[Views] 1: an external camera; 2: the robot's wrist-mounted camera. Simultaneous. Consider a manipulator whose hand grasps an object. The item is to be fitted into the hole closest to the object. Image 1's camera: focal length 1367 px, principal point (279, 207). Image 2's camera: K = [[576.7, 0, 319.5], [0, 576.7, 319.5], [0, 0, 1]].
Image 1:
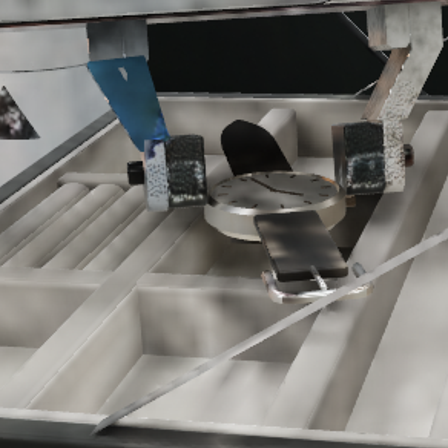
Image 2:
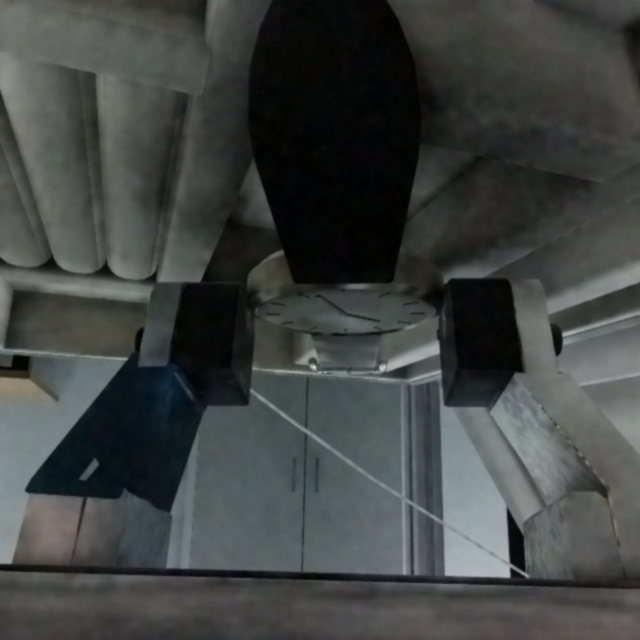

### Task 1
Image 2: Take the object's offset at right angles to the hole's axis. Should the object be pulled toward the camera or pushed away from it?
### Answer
pulled
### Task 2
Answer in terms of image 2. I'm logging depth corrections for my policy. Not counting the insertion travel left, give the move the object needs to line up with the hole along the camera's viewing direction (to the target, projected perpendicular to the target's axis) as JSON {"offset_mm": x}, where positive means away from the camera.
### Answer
{"offset_mm": -3.6}
